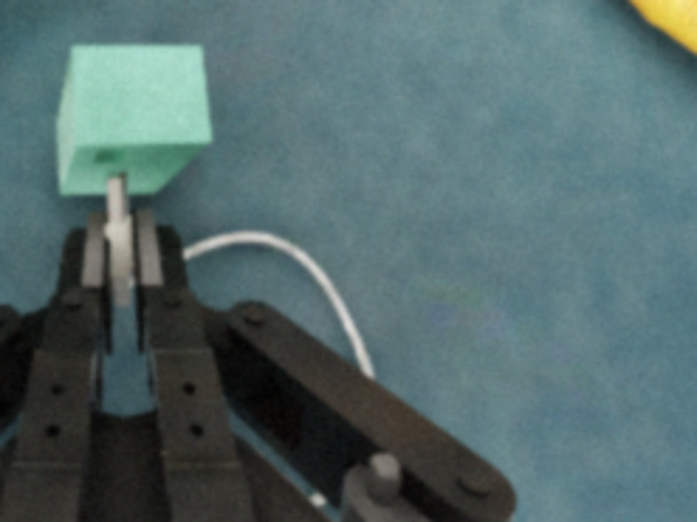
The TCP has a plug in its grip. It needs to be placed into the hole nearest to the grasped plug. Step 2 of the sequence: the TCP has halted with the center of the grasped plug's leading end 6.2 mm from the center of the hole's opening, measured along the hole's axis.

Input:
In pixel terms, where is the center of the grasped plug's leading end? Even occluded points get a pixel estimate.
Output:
(117, 175)
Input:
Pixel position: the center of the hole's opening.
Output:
(110, 156)
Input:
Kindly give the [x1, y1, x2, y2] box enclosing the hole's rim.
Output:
[92, 149, 129, 163]
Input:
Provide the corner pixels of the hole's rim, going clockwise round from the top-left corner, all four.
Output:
(98, 150), (129, 149), (120, 162), (92, 163)
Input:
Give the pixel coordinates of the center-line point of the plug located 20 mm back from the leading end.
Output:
(120, 245)
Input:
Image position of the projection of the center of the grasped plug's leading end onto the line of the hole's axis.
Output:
(111, 177)
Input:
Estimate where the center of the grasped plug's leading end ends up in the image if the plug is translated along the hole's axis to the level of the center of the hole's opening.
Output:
(115, 154)
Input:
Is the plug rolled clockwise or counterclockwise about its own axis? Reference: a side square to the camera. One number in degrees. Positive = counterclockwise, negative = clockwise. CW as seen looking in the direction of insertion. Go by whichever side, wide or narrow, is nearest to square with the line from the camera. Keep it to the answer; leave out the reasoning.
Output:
+8
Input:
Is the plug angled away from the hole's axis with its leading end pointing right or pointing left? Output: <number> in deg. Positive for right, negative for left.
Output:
+1
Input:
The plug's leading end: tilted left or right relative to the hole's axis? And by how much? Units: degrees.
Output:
1° right
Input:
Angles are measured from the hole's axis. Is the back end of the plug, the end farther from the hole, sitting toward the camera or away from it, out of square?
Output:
Away from it
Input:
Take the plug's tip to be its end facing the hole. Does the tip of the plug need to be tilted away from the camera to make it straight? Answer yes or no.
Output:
yes
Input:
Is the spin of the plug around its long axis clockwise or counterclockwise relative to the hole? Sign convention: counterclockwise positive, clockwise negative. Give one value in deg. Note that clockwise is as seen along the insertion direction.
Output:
+17
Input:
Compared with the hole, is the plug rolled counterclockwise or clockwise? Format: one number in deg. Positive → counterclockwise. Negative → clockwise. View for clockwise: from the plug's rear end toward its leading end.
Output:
+17
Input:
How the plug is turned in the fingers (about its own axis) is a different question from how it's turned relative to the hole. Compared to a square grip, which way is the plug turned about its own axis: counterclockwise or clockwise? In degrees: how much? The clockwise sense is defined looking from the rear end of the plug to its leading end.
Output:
7° counterclockwise
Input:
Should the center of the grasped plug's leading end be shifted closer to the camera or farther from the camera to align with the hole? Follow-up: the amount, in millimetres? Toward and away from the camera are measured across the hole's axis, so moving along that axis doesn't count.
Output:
Hard to tell from this view: somewhere between 10 mm closer and 5 mm farther. A closer look or another angle would help.
